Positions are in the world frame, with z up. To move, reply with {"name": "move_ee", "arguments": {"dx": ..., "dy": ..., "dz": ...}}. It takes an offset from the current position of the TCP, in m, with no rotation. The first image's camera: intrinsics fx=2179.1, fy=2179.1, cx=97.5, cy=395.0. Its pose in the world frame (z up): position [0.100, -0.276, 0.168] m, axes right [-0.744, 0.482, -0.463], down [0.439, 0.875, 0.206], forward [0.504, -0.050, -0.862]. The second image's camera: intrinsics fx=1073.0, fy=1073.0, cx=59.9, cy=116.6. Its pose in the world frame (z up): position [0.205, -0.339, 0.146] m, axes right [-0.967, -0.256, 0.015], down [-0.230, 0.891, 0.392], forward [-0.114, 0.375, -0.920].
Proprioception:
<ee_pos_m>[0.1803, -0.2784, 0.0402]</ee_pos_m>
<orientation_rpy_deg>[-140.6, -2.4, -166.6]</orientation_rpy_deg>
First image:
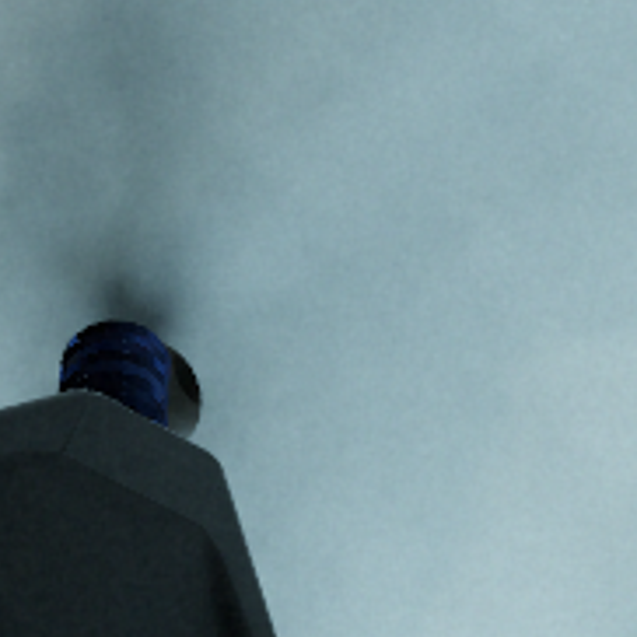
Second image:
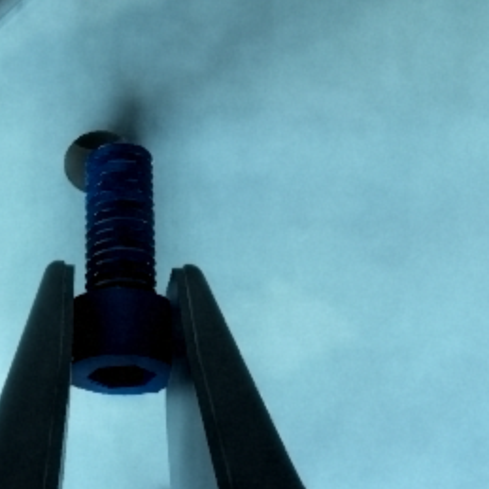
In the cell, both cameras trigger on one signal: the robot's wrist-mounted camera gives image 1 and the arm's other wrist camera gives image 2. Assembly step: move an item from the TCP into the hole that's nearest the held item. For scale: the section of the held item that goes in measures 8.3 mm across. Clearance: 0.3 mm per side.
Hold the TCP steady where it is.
{"name": "move_ee", "arguments": {"dx": 0.0000, "dy": 0.0000, "dz": 0.0000}}
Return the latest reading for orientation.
[-140.6, -2.4, -166.6]
